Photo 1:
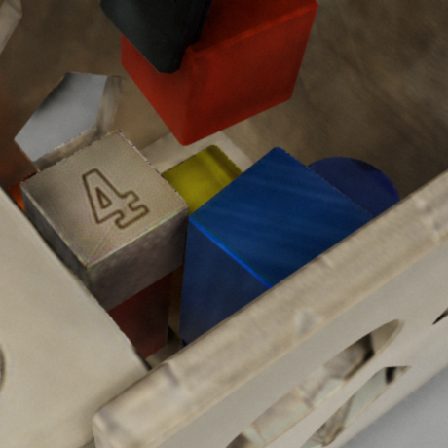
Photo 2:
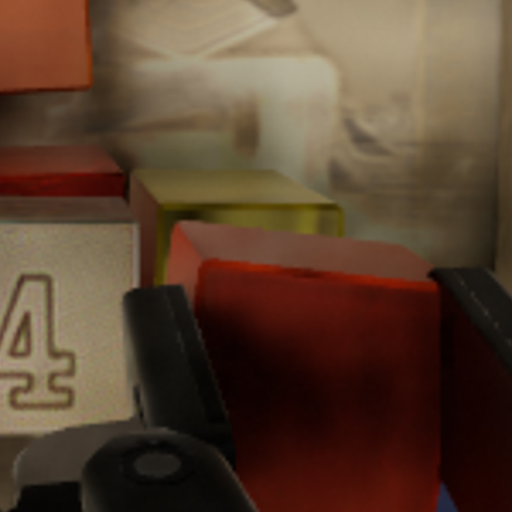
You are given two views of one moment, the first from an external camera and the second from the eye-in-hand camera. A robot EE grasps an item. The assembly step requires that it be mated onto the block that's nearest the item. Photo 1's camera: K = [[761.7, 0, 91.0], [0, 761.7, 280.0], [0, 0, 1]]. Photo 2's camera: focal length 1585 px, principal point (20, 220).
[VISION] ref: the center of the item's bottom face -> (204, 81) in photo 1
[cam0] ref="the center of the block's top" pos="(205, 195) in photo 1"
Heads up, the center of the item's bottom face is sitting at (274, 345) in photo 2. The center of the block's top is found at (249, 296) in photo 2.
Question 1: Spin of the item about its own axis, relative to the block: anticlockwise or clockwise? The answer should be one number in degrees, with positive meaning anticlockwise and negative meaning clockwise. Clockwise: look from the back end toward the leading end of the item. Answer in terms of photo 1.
-6
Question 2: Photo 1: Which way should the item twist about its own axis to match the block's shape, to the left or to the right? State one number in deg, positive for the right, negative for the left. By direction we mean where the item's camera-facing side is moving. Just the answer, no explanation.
6
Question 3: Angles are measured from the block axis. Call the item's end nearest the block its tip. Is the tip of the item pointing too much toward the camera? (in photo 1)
No
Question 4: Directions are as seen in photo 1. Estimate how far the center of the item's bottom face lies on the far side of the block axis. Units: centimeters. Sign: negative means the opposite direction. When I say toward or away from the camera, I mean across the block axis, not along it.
-0.13
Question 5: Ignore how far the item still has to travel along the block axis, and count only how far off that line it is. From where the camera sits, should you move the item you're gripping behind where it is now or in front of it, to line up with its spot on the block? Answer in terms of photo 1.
Behind
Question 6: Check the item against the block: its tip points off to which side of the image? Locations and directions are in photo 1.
Left
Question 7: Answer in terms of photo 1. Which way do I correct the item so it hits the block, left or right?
right
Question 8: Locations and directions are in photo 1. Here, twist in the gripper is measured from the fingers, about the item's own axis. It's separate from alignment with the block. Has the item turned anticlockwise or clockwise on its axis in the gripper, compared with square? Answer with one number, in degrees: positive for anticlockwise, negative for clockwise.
-10
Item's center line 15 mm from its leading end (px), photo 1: (211, 31)
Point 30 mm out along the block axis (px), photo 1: (215, 121)
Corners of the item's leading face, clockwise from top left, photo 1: (118, 63), (223, 19), (293, 100), (182, 150)
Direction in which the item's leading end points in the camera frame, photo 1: [0.03, 0.47, 0.88]
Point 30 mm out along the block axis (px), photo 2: (283, 334)
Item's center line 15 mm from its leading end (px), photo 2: (296, 377)
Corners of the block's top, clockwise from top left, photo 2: (156, 201), (346, 203), (339, 388), (152, 386)
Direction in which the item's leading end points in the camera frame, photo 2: [-0.01, -0.16, 0.99]
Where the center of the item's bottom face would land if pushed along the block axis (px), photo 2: (225, 285)
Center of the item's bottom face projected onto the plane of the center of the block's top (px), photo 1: (192, 197)
